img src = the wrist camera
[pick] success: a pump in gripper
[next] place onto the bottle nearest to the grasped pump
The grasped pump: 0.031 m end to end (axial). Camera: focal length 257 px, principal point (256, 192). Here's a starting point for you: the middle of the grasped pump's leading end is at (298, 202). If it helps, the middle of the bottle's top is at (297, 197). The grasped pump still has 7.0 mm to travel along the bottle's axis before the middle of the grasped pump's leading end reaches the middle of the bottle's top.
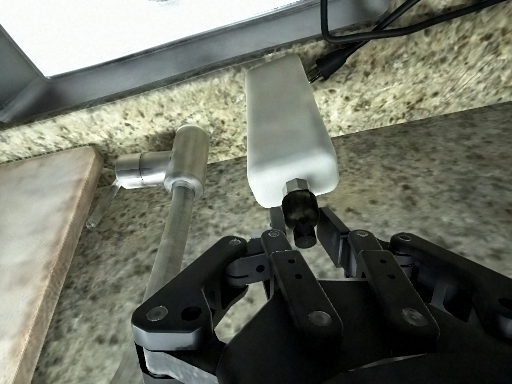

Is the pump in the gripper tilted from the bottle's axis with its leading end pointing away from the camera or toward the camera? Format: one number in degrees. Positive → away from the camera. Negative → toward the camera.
-1
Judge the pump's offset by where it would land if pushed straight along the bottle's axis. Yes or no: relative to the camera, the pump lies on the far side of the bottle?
No
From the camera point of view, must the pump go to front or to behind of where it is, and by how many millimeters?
To behind, 3.0 mm
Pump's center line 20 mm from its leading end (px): (303, 227)
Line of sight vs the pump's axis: 52 deg
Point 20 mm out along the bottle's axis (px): (302, 220)
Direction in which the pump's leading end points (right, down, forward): [-0.02, -0.76, 0.65]
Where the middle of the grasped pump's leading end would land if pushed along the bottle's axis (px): (297, 194)
